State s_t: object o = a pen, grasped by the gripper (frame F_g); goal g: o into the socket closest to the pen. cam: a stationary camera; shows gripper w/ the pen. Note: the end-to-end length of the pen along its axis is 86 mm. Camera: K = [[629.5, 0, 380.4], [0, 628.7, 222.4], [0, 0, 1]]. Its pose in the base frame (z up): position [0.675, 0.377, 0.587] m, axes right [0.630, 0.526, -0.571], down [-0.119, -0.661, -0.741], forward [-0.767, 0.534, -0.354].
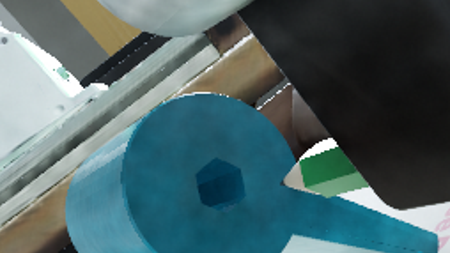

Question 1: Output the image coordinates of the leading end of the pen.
[280, 183]

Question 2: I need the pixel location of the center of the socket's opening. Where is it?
[221, 185]

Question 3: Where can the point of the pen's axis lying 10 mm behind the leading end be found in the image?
[316, 172]

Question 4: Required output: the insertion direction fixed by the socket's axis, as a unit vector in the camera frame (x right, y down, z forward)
[-0.63, 0.12, 0.77]

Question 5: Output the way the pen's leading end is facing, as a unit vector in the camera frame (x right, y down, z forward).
[-0.63, 0.12, 0.77]

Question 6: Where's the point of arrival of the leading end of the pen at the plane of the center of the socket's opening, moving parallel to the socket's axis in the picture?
[259, 191]

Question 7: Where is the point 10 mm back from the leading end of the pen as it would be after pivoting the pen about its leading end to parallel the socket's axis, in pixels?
[316, 172]

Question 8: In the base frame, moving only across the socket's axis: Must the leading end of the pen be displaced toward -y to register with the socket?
yes

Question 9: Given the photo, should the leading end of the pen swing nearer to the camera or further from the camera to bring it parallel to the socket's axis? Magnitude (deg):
0°

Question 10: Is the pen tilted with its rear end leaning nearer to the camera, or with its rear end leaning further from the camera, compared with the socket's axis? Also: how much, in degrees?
0°

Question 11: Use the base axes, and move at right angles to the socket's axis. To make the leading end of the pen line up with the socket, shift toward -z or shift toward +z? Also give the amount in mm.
+z, 5 mm

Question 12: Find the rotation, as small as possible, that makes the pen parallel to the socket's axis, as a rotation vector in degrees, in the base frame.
[0, 0, 0]

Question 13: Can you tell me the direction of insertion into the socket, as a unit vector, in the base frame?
[-1.00, 0.00, 0.00]

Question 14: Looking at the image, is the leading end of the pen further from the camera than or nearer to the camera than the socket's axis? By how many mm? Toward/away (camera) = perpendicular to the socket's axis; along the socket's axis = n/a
further, 6 mm

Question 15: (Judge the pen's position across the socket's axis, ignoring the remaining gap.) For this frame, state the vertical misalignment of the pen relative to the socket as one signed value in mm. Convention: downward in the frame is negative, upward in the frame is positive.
-3 mm

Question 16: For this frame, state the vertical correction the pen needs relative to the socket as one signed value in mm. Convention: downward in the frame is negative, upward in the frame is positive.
+3 mm

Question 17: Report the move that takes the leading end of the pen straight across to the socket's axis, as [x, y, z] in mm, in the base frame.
[0.0, -4.5, 4.9]

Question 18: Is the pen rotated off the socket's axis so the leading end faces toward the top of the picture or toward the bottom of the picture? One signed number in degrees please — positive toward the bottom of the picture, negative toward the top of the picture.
0

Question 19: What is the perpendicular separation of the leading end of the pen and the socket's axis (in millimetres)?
7 mm
